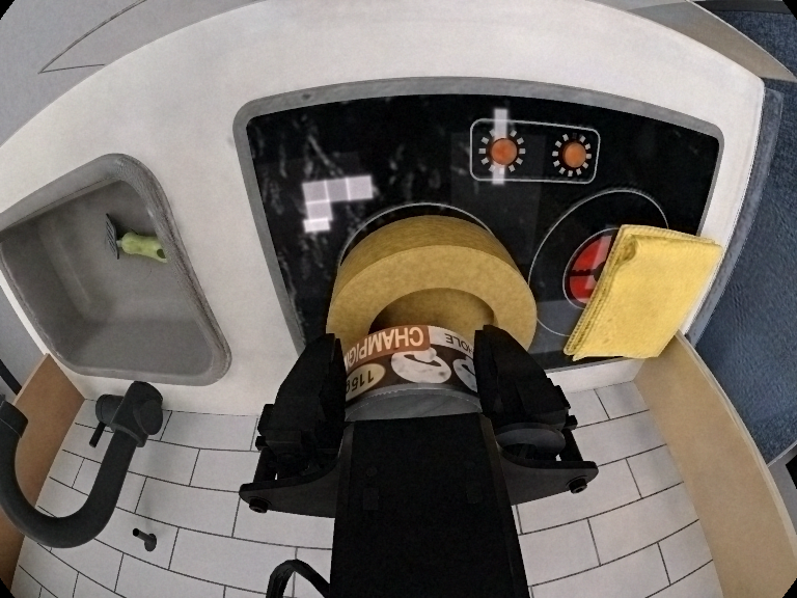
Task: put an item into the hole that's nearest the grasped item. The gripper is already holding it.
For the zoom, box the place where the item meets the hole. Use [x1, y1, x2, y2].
[220, 250, 510, 540]
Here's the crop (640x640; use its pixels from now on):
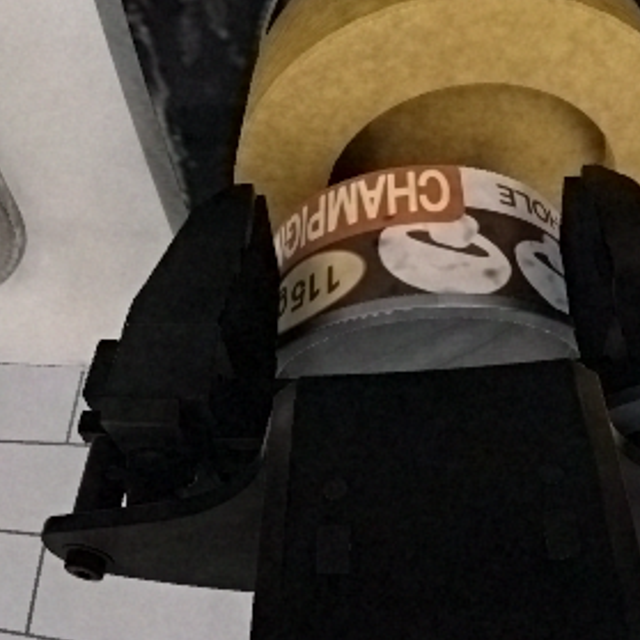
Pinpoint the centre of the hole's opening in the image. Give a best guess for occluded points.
(473, 204)
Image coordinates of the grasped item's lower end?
(420, 262)
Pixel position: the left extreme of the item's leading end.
(275, 276)
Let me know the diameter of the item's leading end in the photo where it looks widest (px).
297
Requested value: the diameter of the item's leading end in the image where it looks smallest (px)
168
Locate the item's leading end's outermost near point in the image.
(402, 165)
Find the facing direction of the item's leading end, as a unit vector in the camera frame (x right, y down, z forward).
[-0.04, -0.69, 0.72]
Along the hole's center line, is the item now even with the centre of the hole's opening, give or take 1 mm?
no
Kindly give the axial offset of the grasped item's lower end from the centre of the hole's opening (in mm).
11.5
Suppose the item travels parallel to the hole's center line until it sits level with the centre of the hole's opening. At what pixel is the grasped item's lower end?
(417, 224)
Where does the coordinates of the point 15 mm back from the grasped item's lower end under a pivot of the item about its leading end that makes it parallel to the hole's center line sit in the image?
(424, 318)
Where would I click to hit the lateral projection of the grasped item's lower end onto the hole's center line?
(480, 242)
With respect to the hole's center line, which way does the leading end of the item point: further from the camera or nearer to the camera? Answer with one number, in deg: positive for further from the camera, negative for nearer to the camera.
-7
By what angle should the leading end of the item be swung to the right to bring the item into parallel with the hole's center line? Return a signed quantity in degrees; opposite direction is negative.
-1
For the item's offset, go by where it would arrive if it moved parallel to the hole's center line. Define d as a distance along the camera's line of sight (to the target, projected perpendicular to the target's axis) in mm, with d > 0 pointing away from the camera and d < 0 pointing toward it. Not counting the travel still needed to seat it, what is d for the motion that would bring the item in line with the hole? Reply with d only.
-4.2
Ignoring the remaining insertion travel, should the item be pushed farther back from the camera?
No.
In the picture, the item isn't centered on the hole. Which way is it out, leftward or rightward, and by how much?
Leftward, 13.1 mm
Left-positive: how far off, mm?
13.1 mm
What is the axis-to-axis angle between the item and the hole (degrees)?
7
